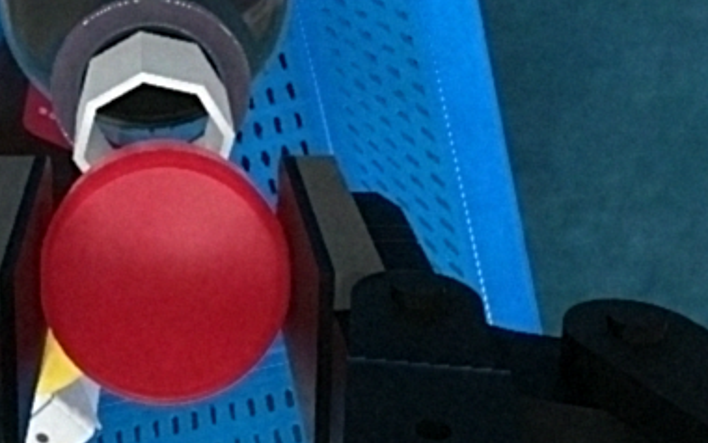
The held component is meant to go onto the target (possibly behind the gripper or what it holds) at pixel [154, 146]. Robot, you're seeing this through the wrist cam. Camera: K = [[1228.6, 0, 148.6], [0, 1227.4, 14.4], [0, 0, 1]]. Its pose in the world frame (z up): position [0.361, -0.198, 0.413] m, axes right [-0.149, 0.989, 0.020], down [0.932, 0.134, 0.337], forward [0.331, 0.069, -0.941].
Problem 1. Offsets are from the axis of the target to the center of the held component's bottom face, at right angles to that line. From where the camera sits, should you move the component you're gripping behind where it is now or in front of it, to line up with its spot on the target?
In front
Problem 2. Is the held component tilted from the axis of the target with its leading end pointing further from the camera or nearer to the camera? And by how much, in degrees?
Further, 22.0°
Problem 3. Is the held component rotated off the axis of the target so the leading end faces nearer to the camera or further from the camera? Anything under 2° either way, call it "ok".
Further
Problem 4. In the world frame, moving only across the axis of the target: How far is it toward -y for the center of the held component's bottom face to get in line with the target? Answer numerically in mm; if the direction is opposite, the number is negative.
1.0
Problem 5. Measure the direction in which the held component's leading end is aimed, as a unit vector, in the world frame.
[0.37, 0.08, -0.93]
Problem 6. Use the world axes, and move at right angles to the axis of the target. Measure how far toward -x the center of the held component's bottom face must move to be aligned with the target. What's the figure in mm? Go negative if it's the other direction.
2.6
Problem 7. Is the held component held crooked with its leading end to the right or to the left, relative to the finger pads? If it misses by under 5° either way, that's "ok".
ok
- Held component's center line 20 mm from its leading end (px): [165, 278]
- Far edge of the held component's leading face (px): [170, 365]
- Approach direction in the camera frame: [-0.02, -0.34, 0.94]
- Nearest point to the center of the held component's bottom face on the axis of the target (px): [158, 234]
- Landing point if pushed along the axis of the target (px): [158, 162]
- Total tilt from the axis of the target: 22.0°
